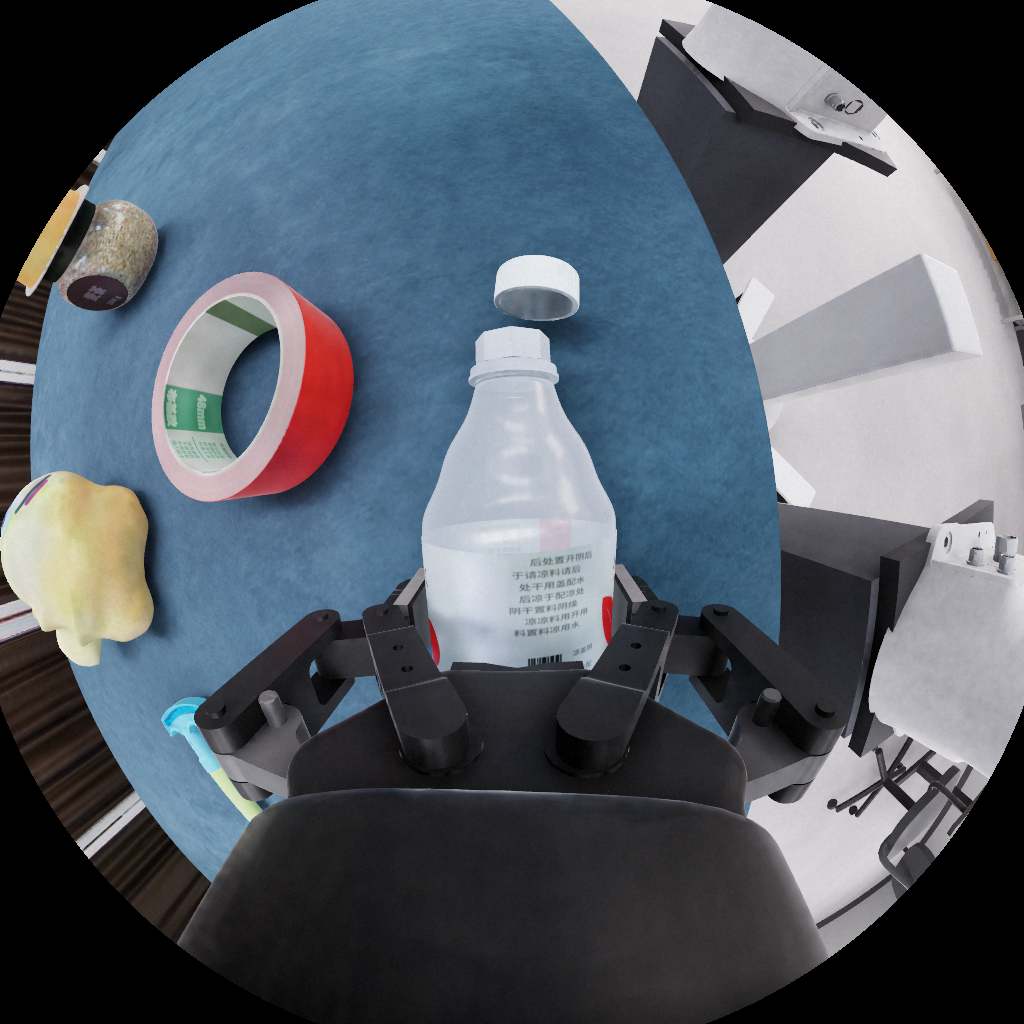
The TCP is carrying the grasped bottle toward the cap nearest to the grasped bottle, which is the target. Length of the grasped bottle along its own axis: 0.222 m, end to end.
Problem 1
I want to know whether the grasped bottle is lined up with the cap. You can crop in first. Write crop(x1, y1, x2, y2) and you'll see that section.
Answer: crop(330, 150, 690, 510)
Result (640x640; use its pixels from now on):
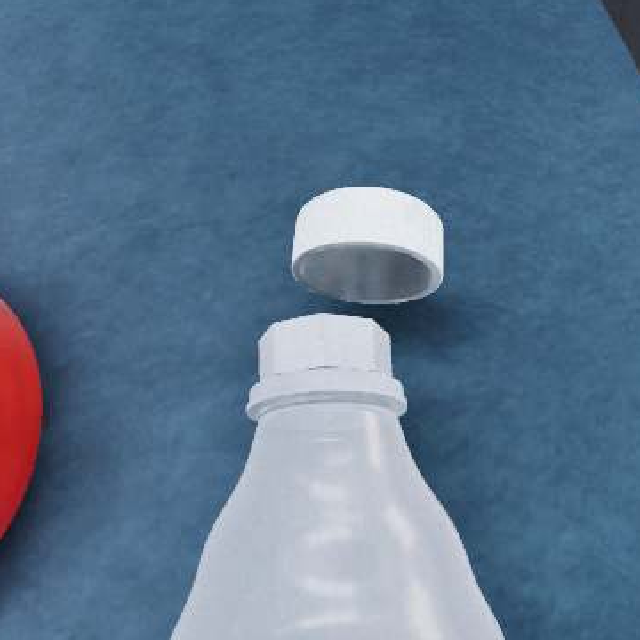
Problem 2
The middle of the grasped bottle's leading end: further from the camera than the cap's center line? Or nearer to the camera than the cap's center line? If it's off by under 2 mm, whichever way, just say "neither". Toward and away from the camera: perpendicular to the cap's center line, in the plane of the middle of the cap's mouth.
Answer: neither
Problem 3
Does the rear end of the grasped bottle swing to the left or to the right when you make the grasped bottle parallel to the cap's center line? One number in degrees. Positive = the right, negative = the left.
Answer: -6
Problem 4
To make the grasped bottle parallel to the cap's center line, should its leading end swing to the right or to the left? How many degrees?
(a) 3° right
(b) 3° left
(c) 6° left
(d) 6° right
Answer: d
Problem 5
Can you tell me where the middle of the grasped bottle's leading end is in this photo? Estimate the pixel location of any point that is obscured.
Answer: (324, 336)
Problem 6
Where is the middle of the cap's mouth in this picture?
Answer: (366, 275)
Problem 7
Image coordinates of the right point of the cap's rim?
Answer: (432, 281)
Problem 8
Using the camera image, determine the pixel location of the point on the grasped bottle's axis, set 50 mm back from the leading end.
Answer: (332, 580)
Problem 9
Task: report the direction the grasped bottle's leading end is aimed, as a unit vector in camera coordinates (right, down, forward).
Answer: [-0.03, -0.99, -0.11]
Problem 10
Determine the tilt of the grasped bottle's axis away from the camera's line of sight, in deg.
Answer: 70°
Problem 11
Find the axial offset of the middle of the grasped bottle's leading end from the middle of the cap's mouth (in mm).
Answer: 15 mm
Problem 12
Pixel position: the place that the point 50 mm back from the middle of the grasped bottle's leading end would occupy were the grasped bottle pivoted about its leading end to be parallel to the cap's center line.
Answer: (305, 579)
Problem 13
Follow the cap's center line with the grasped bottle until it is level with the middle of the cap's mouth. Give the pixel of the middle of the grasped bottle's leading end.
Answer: (329, 270)
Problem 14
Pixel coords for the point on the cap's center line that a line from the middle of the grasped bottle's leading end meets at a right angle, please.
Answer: (362, 341)
